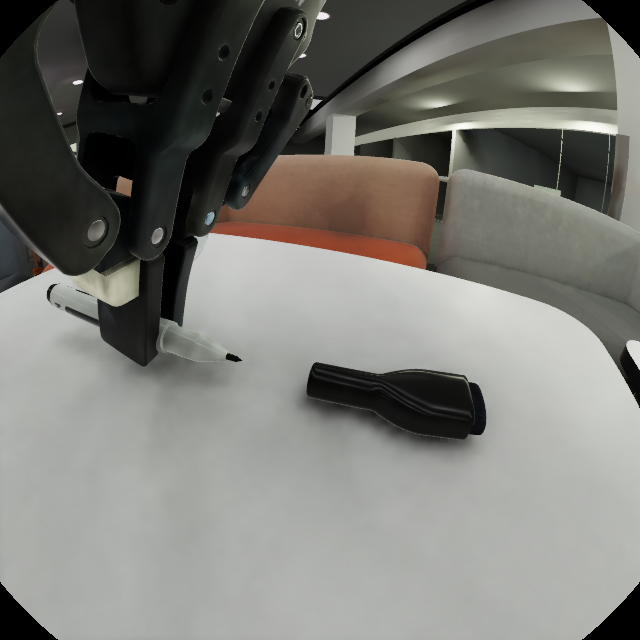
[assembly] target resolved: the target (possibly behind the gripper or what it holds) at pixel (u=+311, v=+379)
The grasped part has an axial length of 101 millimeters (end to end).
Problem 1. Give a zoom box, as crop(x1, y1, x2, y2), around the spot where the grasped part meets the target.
crop(150, 280, 340, 470)
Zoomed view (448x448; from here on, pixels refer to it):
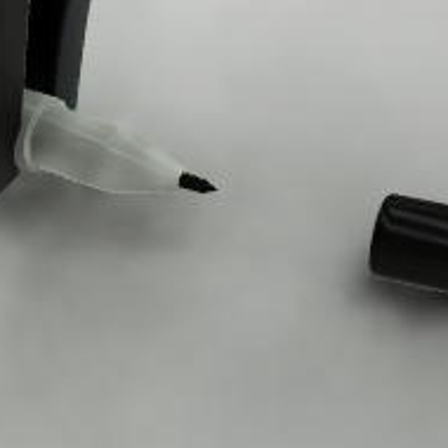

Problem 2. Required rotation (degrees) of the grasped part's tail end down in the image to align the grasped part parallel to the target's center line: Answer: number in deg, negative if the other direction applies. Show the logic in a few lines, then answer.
Leading end at (218, 190)
20 mm back along its center line: (82, 148)
If it were straight, that would be at (90, 156)
The difference has a component of 6.1 px up in the image
At about 7.56 px/mm, that's 6.1 / 7.56 = 0.8 mm
Its tail end leans asin(0.8 / 20) = 2° that way, so its leading end points down in the image
=> +2

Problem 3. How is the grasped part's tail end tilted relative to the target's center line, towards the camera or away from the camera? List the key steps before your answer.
Leading end at (218, 190)
20 mm back along its center line: (82, 148)
If it were straight, that would be at (90, 156)
The difference has a component of 11.3 px towards the camera
At about 4.48 px/mm, that's 11.3 / 4.48 = 2.5 mm
Its tail end leans asin(2.5 / 20) = 7° that way, so its leading end points away from the camera
=> towards

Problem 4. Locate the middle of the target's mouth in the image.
(381, 234)

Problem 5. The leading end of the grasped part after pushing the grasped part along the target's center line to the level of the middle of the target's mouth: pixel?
(376, 227)

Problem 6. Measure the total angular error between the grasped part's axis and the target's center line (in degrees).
8
